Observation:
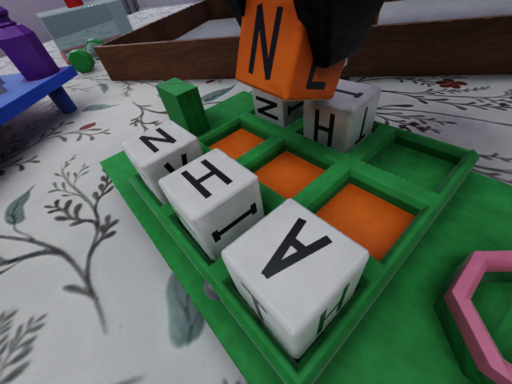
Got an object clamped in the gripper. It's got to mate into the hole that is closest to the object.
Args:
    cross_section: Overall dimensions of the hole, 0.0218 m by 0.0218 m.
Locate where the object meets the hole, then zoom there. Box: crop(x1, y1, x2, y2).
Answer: crop(130, 0, 380, 250)
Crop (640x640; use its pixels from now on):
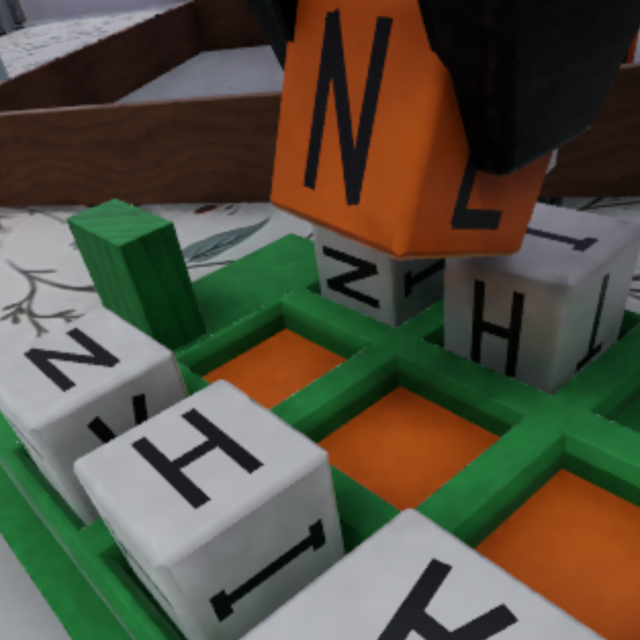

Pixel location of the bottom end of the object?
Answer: x=393, y=232

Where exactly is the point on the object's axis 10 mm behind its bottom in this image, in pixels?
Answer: x=417, y=124

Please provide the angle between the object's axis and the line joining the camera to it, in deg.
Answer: 80

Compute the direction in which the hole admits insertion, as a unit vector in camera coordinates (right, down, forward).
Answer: [0.13, 0.69, 0.71]

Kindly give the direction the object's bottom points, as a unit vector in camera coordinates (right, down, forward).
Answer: [-0.17, 0.81, 0.56]

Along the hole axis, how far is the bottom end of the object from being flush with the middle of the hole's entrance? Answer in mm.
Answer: 26.3 mm

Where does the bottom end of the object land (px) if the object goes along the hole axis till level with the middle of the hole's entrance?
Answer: x=402, y=422

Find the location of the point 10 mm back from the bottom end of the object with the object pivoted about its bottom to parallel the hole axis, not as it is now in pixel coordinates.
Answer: x=388, y=127

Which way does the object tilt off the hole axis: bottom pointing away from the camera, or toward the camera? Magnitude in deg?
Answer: 13° toward

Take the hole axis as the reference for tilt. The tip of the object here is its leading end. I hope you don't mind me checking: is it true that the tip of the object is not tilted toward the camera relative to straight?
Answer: No

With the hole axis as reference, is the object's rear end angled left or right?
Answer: Right

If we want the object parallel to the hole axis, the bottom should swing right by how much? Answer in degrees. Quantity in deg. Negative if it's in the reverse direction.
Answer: 16

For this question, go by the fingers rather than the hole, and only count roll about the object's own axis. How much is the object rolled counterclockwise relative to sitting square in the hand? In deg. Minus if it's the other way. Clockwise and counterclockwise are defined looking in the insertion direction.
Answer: -1
